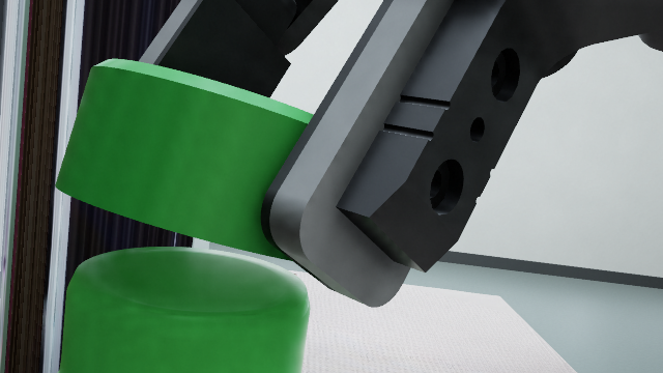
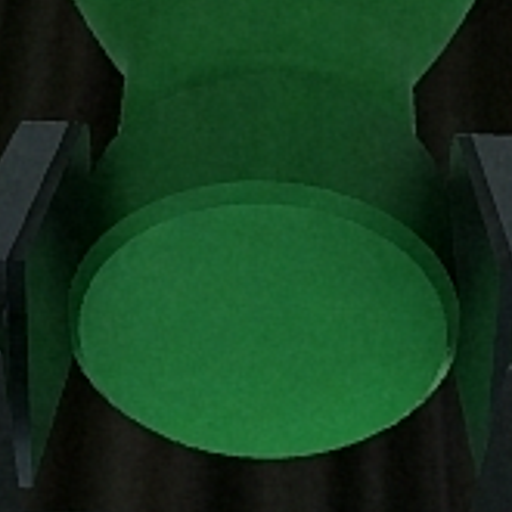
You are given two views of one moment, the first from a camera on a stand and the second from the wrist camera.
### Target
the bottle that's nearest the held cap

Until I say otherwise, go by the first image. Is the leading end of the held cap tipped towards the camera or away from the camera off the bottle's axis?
towards
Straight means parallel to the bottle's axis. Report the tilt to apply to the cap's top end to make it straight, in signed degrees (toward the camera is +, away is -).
+8°
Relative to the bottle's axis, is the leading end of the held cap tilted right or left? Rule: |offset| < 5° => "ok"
left
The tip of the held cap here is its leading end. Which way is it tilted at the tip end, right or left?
left
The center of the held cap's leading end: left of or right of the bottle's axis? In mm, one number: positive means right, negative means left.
0
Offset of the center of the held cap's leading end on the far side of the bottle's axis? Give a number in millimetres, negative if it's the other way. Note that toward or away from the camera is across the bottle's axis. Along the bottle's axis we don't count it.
0
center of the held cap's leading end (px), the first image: (203, 223)
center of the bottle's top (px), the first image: (195, 277)
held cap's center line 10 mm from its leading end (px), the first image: (223, 156)
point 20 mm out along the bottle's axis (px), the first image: (211, 139)
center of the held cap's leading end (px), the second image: (268, 222)
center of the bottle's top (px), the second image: (266, 164)
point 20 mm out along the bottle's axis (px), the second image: (262, 316)
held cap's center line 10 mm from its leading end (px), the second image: (265, 287)
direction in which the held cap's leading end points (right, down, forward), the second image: [0.01, -0.61, 0.80]
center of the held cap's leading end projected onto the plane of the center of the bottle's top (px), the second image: (270, 164)
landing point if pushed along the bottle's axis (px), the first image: (197, 277)
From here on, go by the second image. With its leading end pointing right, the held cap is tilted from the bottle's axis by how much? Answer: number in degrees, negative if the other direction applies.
1
